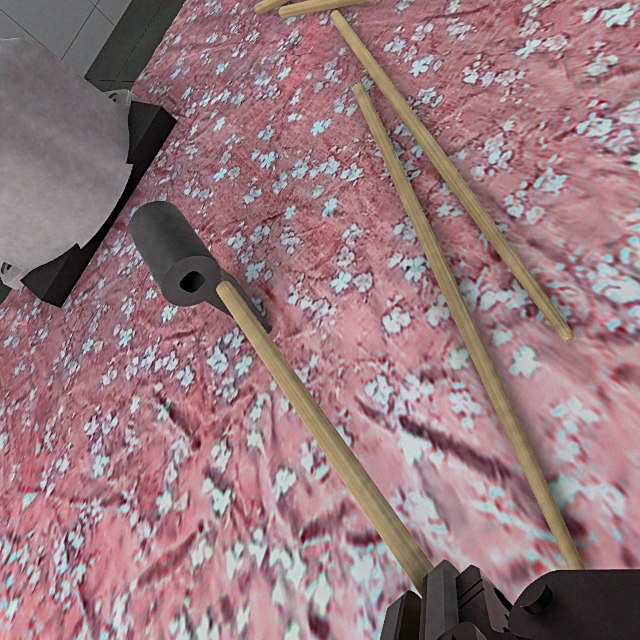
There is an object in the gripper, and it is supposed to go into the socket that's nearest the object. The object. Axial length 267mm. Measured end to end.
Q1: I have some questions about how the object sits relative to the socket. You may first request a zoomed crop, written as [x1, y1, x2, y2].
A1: [160, 220, 270, 330]
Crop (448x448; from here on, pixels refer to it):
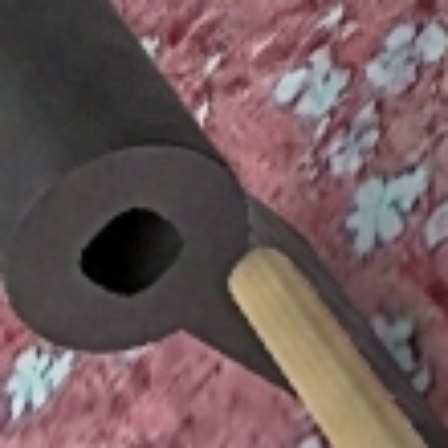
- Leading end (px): (255, 266)
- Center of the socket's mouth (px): (132, 252)
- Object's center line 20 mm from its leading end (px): (334, 382)
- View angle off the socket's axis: 42 degrees
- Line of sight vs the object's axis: 43 degrees
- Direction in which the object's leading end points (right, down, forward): [-0.51, -0.61, 0.60]
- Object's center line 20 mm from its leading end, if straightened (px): (335, 383)
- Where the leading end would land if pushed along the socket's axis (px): (223, 221)

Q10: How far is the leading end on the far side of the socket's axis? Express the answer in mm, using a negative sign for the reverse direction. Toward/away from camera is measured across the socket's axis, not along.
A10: 3.0

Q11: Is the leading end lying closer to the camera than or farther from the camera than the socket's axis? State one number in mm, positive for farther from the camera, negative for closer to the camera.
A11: 3.0

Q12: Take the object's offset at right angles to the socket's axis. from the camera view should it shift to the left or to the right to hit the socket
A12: to the left

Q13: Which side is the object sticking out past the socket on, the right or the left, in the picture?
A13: right
